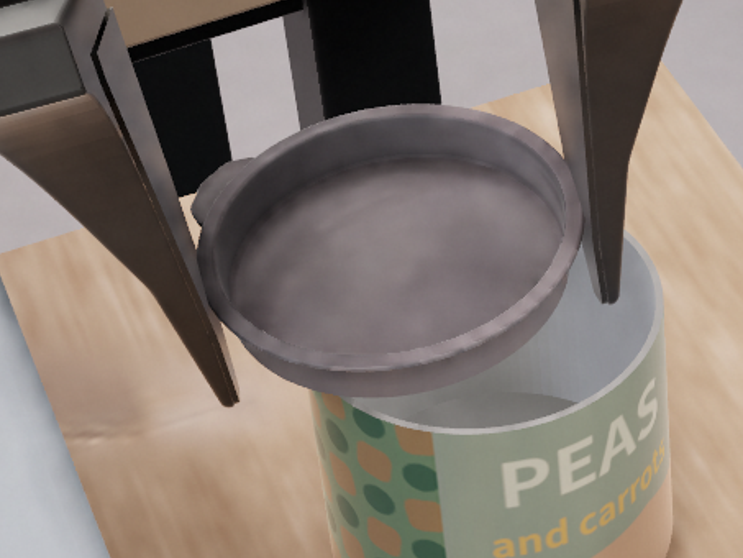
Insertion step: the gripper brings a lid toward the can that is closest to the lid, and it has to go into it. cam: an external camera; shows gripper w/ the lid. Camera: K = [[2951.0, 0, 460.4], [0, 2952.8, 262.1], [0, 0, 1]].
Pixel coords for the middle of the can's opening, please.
[479, 307]

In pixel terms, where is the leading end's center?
[398, 274]

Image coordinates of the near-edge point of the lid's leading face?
[411, 395]

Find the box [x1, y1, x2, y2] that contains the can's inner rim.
[307, 195, 655, 430]

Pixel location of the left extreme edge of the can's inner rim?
[304, 329]

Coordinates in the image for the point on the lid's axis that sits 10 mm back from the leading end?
[389, 231]

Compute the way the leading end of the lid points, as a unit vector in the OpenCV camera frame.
[0.14, 0.73, 0.67]

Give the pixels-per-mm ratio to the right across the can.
5.8

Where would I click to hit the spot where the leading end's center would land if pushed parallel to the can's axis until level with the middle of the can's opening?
[402, 310]

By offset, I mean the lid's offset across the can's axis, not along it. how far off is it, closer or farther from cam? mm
farther, 2 mm

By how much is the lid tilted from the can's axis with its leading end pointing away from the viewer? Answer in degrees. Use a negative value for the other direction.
1

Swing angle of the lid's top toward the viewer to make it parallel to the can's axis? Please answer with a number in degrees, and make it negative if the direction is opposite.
-1

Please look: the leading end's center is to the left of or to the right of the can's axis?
Left

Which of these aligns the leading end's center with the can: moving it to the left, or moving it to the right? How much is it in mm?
13 mm right
